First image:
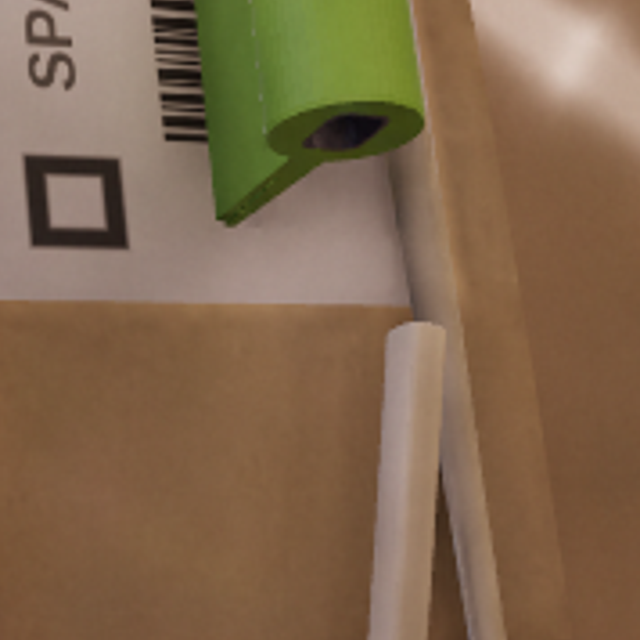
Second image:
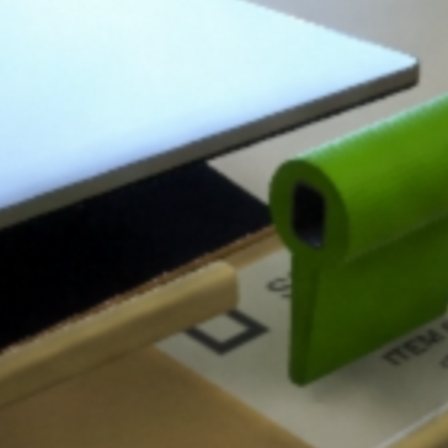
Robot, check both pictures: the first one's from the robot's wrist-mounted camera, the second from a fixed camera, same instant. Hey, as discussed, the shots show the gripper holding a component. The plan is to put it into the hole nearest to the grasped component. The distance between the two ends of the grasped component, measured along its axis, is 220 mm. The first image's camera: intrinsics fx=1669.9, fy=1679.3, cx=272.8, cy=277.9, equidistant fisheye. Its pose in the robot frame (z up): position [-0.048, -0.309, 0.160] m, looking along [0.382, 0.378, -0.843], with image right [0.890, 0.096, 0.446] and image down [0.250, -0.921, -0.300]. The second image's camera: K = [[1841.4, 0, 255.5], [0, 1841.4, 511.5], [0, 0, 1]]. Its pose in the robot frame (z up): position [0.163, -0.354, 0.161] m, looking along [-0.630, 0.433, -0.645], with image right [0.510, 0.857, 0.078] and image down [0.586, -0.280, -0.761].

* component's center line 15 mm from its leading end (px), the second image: (117, 331)
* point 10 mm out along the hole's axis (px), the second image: (247, 242)
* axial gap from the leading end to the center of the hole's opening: 17.0 mm
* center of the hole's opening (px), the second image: (308, 215)
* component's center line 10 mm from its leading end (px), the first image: (410, 447)
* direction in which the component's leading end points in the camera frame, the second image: [0.82, -0.40, 0.41]
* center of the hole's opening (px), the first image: (345, 132)
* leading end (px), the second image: (230, 283)
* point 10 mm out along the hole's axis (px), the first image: (360, 244)
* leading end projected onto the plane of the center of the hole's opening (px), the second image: (336, 235)
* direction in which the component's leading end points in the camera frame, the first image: [0.07, -0.96, 0.26]
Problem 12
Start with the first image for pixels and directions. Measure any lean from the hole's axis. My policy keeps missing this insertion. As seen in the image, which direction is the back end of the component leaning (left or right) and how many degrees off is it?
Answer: Left, 10 degrees
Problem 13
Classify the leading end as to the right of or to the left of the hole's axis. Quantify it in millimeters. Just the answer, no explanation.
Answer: 3.8 mm right
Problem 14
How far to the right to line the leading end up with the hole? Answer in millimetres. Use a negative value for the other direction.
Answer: -3.8
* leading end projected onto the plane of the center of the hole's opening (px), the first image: (391, 138)
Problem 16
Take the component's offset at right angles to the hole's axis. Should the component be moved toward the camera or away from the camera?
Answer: toward the camera
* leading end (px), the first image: (416, 328)
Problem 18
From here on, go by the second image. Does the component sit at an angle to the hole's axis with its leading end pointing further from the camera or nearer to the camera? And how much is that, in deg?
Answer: 10° nearer
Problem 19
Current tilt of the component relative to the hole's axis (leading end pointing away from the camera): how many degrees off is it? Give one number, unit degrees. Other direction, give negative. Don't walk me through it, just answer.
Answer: -10
